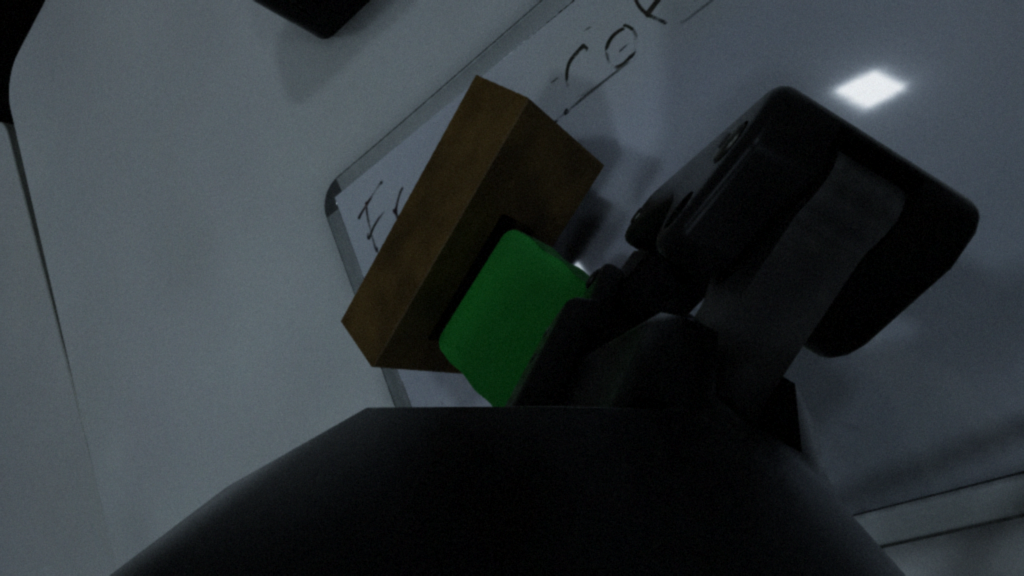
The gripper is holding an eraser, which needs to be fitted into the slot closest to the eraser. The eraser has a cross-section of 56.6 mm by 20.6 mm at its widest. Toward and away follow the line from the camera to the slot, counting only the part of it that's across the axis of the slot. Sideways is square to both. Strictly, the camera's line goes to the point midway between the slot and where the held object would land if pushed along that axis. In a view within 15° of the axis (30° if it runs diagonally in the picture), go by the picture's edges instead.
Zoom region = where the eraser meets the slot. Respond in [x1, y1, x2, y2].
[360, 200, 590, 430]
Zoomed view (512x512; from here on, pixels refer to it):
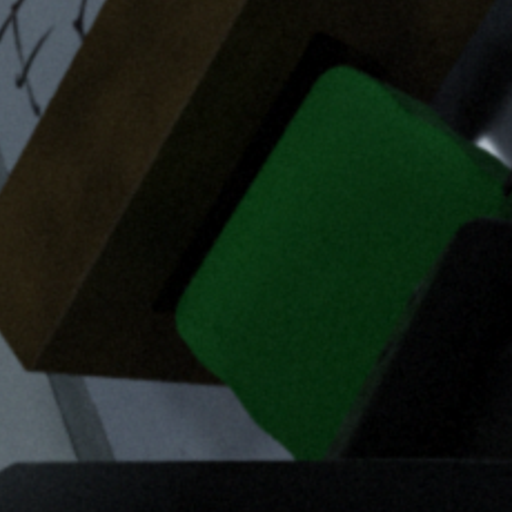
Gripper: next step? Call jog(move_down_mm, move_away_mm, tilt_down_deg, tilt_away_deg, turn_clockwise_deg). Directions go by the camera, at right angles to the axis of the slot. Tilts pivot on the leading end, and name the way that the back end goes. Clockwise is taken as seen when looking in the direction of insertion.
jog(-0.6, -0.2, 0, -4, 0)
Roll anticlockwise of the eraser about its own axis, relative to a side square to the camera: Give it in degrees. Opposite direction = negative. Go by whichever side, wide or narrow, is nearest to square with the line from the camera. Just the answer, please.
17.1
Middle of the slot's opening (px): (272, 187)
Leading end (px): (280, 199)
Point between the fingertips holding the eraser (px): (471, 350)
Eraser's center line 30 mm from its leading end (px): (391, 301)
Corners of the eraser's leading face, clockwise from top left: (324, 62), (389, 92), (243, 317), (169, 309)
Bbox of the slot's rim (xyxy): [150, 29, 392, 321]
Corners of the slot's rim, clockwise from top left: (317, 29), (392, 67), (234, 321), (150, 309)
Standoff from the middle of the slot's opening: 3.2 mm
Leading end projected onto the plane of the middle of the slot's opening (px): (270, 190)
